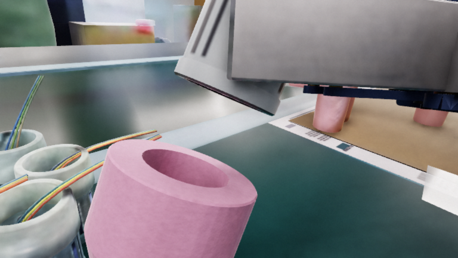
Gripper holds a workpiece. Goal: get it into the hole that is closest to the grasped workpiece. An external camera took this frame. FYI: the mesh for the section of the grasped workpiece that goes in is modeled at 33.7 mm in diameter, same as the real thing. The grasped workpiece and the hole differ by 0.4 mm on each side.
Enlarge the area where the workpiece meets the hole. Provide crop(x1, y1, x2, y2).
crop(90, 8, 340, 258)
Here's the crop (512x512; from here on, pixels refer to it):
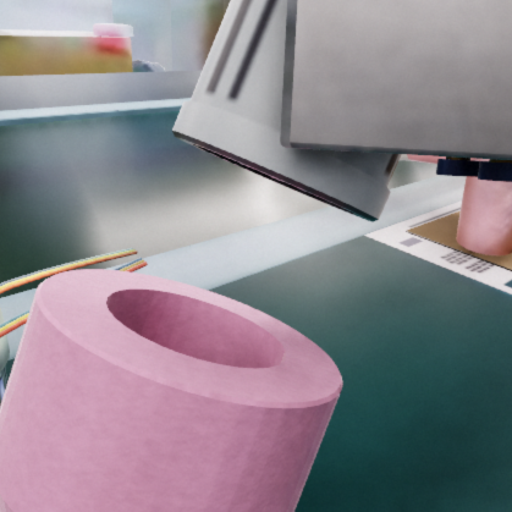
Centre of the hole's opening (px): [199, 324]
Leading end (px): [274, 180]
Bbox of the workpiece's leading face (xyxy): [170, 134, 376, 223]
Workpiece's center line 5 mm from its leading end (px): [287, 149]
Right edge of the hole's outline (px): [286, 353]
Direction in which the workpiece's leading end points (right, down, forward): [-0.39, 0.92, 0.09]
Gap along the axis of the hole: 30 mm
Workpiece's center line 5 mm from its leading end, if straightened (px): [285, 149]
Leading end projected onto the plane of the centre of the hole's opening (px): [211, 357]
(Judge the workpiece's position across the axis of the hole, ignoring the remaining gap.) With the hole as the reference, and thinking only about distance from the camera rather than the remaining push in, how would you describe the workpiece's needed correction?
Further from the camera
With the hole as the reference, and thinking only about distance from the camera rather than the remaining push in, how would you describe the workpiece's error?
Closer to the camera than the target
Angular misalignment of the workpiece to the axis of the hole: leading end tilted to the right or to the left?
Left
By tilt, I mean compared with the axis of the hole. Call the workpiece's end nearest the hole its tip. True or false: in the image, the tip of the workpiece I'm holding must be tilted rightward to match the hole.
True
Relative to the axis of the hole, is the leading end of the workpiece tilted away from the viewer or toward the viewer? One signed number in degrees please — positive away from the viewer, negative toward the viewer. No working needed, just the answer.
-1
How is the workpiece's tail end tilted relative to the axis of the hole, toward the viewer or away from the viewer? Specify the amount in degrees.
Away, 1 degree
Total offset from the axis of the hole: 15 mm
